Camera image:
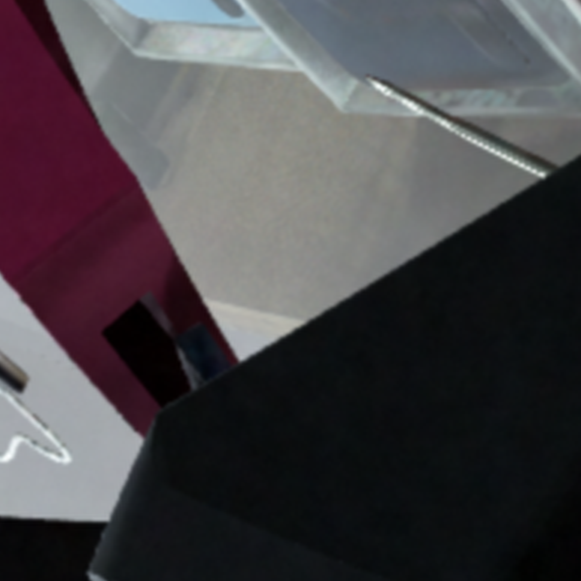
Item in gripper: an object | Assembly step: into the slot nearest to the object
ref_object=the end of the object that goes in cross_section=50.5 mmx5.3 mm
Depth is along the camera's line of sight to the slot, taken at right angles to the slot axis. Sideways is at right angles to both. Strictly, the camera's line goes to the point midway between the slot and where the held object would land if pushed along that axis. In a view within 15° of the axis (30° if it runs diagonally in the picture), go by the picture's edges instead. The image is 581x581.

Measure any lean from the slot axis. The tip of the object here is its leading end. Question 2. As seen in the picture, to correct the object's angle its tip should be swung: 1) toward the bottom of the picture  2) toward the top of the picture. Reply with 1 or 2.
1
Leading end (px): [203, 381]
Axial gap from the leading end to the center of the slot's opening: 5 mm
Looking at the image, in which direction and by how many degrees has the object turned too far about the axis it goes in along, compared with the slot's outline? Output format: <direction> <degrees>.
clockwise 6
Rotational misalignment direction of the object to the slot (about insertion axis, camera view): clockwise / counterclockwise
clockwise
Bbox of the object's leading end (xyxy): [169, 316, 233, 436]
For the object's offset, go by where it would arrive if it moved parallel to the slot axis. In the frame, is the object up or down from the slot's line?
It's up from the line in the frame.
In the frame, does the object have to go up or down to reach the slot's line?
It has to go down in the frame.
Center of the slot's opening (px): [168, 371]
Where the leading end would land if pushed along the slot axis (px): [183, 357]
